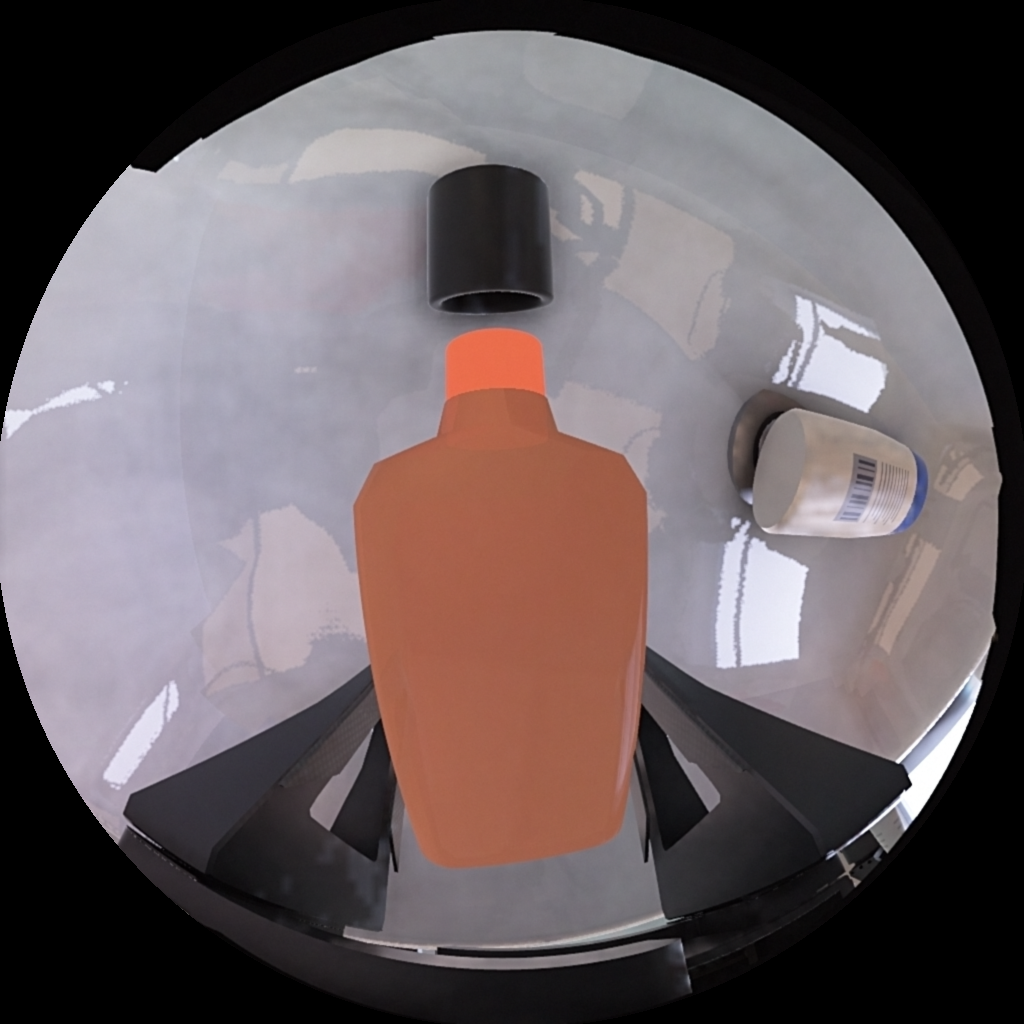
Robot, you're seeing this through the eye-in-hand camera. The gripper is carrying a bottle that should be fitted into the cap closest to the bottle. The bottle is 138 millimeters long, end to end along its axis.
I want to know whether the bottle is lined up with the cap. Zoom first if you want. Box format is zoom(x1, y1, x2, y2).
zoom(290, 200, 860, 770)
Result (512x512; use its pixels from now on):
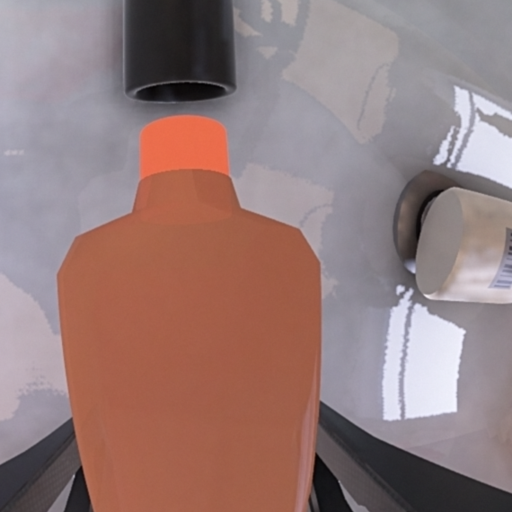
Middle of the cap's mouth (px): [180, 93]
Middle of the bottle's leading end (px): [183, 134]
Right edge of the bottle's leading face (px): [226, 133]
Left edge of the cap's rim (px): [135, 96]
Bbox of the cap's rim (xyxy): [135, 82, 225, 101]
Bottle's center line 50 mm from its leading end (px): [191, 323]
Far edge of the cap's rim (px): [181, 101]
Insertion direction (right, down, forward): [-0.03, -0.93, -0.36]
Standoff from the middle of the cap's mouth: 12 mm
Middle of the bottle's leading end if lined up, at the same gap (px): [182, 135]
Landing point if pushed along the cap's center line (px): [181, 91]
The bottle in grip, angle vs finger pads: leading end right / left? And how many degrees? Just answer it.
0 degrees
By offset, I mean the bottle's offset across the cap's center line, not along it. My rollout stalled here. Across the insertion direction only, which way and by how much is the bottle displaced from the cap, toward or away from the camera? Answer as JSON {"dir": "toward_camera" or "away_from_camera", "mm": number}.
{"dir": "toward_camera", "mm": 2}
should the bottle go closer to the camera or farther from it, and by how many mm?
farther from the camera, 2 mm
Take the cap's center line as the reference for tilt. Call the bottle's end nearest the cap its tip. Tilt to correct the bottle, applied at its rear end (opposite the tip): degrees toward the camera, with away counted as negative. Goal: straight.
-20°
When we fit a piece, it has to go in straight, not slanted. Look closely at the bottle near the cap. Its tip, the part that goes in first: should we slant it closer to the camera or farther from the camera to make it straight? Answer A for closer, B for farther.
A
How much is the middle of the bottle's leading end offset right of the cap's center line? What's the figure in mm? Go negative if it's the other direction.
0
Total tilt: 20 degrees
